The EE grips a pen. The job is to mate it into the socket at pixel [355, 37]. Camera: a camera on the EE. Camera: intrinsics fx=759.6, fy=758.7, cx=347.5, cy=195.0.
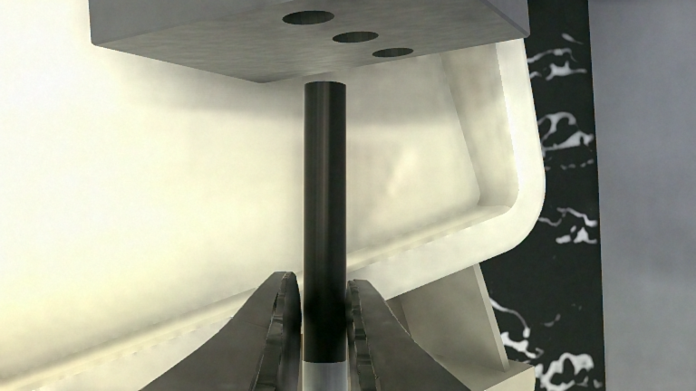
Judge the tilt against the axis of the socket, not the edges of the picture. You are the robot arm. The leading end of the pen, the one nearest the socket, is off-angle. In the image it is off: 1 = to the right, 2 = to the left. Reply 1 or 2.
1
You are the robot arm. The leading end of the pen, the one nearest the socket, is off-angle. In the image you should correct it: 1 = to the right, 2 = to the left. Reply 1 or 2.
2
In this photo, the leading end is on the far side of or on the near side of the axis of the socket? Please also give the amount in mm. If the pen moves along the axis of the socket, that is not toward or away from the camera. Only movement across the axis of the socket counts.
far side, 1 mm
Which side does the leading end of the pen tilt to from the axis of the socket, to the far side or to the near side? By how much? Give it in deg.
far side, 2 degrees
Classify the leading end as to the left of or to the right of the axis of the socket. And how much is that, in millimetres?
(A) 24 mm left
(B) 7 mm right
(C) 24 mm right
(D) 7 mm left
D
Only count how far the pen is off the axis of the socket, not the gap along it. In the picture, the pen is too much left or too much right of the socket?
Too much left
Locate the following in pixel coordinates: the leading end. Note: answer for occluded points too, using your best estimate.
[324, 85]
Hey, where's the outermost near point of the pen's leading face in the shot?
[324, 81]
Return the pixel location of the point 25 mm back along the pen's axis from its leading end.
[324, 204]
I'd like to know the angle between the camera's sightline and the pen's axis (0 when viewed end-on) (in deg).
78 degrees
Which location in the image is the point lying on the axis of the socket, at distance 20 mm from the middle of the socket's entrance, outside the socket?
[362, 132]
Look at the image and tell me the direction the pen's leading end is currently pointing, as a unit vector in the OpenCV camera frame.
[0.00, -1.00, 0.07]
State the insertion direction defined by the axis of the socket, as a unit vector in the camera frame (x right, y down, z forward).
[-0.08, -1.00, 0.03]
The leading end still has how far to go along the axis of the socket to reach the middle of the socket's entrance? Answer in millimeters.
9 mm
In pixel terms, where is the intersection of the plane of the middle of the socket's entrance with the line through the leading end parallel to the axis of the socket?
[321, 41]
